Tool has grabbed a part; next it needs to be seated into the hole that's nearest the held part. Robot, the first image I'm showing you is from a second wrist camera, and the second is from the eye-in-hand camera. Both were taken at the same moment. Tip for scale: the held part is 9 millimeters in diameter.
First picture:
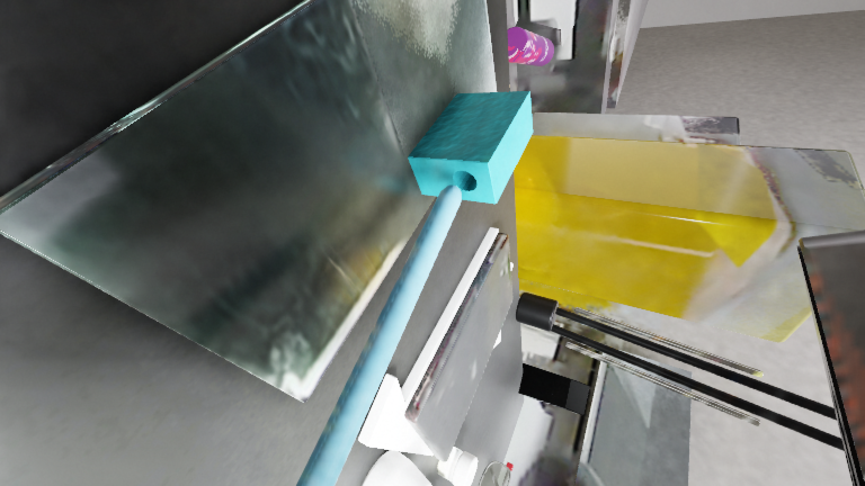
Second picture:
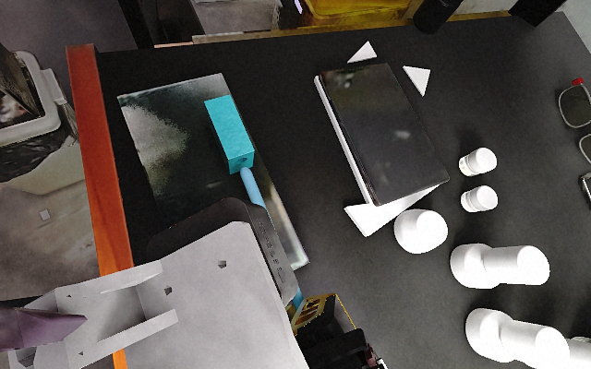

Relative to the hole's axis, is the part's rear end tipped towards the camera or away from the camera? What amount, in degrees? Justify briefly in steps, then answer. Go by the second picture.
If it were straight, the part would be seen about 72° from end-on
It's seen about 65° from end-on
Its rear end leans 72 - 65 = 7° towards the camera, so its leading end points away from the camera
Answer: Towards, 7°

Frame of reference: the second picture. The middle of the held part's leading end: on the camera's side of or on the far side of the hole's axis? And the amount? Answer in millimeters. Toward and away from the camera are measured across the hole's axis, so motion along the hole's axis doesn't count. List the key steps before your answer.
The second picture: leading end at (244, 169), hole at (240, 160)
The first picture: leading end at (453, 191), hole at (464, 181)
Let g be the gap along the axis, d the offset away from the second picture's camera, and s the offset to the right in the second picture
s ≈ -0.2 mm
In the second picture it looks 7.0 mm out along the axis: 0.94 g + 0.33 d = 7.0
In the first picture it looks -1.8 mm across the axis (right is positive): -0.73 d + 0.69 s = -1.8
Solving: g = 6.6 mm, d = 2.3 mm
Answer: Far side, 2.3 mm

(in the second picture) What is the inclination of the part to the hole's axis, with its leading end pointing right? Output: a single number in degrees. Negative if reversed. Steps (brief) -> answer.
Leading end at (244, 169)
50 mm back along its center line: (267, 226)
If it were straight, that would be at (268, 227)
The difference has a component of 0.8 px left
At about 1.35 px/mm, that's 0.8 / 1.35 = 0.6 mm
Its rear end leans asin(0.6 / 50) = 1° that way, so its leading end points right
Answer: 1
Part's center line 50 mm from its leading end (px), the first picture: (404, 295)
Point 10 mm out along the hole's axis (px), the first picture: (454, 197)
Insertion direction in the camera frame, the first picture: [0.44, -0.74, 0.50]
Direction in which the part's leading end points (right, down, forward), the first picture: [0.34, -0.74, 0.58]
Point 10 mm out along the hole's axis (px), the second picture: (245, 172)
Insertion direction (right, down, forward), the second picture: [-0.41, -0.89, 0.18]
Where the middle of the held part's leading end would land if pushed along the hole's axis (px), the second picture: (241, 161)
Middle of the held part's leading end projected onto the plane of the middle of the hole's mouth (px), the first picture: (459, 180)
